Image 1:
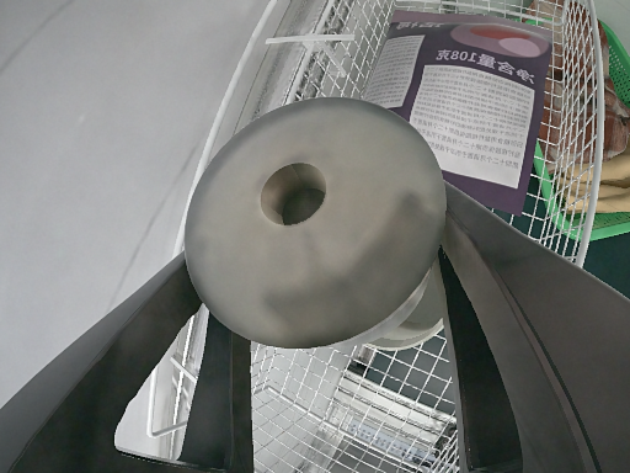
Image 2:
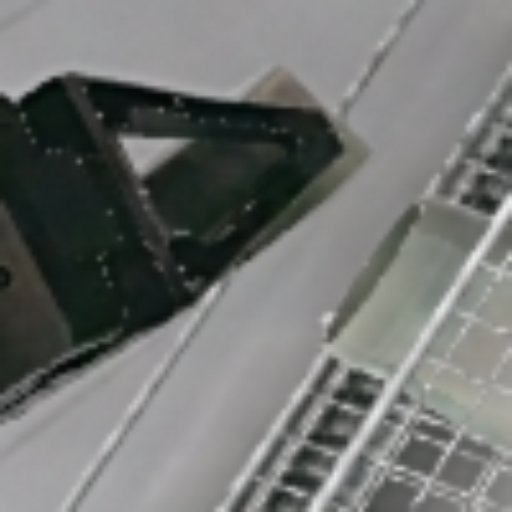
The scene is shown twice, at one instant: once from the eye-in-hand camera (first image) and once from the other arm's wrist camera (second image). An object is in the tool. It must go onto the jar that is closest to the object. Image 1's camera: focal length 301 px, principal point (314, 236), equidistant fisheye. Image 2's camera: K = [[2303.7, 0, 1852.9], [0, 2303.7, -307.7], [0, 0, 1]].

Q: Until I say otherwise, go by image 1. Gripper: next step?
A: Tilt the object's rear end 14.3° toward the bottom of the picture and 10.6° further from the camera, pivoting on its leading end. Shift the object 10 mm toward the bottom of the picture and 7 mm nearer to the camera. Then guide it straight on.
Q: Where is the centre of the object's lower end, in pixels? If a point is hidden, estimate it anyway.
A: (340, 255)
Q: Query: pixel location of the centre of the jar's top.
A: (388, 285)
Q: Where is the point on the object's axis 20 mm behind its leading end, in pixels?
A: (319, 228)
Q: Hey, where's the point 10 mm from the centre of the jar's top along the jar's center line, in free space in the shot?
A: (381, 287)
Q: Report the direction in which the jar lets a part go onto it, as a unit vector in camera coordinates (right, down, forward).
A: [0.47, 0.09, 0.88]
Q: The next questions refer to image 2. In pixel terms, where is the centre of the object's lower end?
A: (292, 213)
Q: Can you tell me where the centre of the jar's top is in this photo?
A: (372, 270)
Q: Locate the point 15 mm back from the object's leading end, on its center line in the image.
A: (250, 176)
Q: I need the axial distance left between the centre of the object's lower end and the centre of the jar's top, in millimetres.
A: 25
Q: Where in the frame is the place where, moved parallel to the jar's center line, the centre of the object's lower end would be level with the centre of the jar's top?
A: (380, 250)
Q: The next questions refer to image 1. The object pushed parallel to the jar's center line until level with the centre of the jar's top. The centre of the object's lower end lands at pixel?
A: (367, 258)
